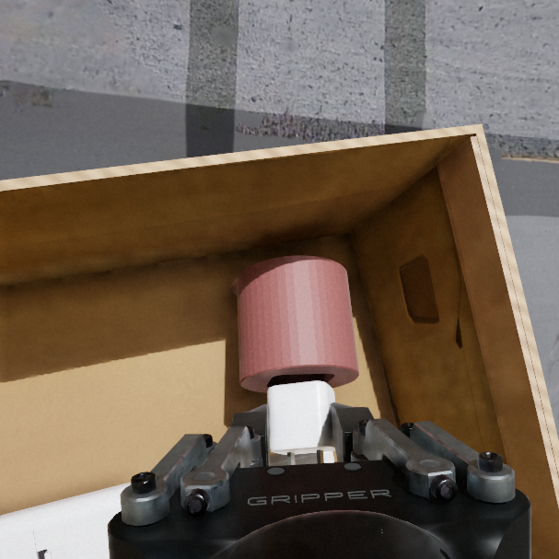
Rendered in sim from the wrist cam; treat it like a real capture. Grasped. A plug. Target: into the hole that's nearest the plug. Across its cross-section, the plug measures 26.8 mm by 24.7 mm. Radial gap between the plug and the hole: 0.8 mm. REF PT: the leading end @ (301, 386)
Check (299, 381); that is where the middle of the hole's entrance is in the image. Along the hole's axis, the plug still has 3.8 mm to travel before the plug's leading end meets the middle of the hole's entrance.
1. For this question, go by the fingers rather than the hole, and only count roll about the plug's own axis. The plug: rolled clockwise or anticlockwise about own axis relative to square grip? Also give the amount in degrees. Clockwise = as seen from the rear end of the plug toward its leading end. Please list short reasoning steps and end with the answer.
Across its leading end, its midline runs from (273, 390) to (329, 383)
Square in the fingers, that would run from (271, 388) to (330, 385)
So it's rolled about 17° anticlockwise
Answer: Anticlockwise, 17°
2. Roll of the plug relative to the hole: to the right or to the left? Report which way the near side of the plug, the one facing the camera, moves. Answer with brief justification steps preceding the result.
Across its leading end, its midline runs from (273, 390) to (329, 383)
Matched to the hole, that would run from (272, 387) to (329, 386)
So it's rolled about 27° to the left
Answer: Left
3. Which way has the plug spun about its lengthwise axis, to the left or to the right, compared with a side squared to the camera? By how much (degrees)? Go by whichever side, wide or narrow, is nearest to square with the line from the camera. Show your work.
Across its leading end, its midline runs from (273, 390) to (329, 383)
Square to the camera, that would run from (271, 388) to (330, 385)
So it's rolled about 14° to the left
Answer: Left, 14°
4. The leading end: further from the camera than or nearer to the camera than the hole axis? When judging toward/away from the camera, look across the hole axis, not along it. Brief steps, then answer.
Leading end at (301, 386), hole at (299, 381)
Gap along the axis ≈ 3.8 mm
Pushed straight in, it lands at (300, 378)
Its miss has a component of 2.5 px nearer to the camera
Scale that way ≈ 0.49 px/mm
Offset = 2.5 / 0.49 = 5.1 mm
Answer: Nearer
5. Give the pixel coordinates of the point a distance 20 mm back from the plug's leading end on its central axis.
(304, 433)
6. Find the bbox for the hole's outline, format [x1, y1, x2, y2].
[264, 373, 337, 388]
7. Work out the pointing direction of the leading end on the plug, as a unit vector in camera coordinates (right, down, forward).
[-0.06, -0.93, 0.37]
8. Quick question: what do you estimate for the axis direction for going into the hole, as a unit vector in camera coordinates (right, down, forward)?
[-0.07, -0.92, 0.38]
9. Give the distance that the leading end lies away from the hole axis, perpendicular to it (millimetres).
5.1 mm
